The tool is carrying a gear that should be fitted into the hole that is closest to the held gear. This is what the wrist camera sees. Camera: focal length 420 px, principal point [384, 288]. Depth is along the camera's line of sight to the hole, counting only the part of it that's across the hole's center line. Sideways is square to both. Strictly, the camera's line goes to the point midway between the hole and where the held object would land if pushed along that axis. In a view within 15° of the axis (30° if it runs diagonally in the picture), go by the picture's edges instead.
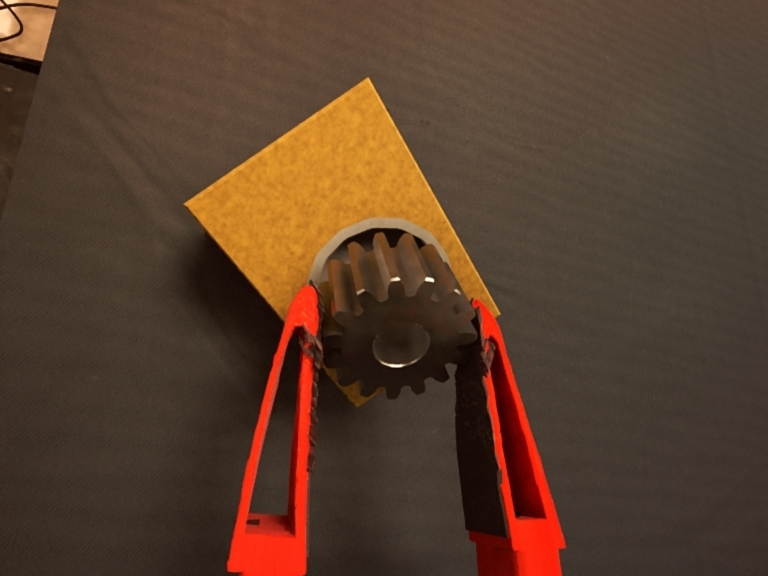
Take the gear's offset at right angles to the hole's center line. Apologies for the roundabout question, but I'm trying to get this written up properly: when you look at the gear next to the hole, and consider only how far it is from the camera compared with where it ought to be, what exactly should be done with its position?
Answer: Move it farther from the camera
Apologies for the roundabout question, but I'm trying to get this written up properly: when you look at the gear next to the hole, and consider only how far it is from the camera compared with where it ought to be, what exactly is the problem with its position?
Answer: It's too close to the camera
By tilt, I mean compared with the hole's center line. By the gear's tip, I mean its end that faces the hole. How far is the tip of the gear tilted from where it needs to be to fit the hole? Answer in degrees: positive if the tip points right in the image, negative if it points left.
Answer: +7°
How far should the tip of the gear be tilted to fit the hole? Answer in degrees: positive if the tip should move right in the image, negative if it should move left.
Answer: -7°
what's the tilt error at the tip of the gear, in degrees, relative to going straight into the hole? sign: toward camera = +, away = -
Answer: +11°
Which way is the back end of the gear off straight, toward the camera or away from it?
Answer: Away from the camera, by 11°.
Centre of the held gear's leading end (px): [385, 291]
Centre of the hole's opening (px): [381, 290]
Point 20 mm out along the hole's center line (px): [394, 314]
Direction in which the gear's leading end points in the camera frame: [-0.16, -0.55, 0.82]
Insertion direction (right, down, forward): [-0.19, -0.35, 0.92]
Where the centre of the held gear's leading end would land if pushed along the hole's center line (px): [379, 280]
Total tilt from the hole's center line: 13 degrees
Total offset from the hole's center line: 3.9 mm
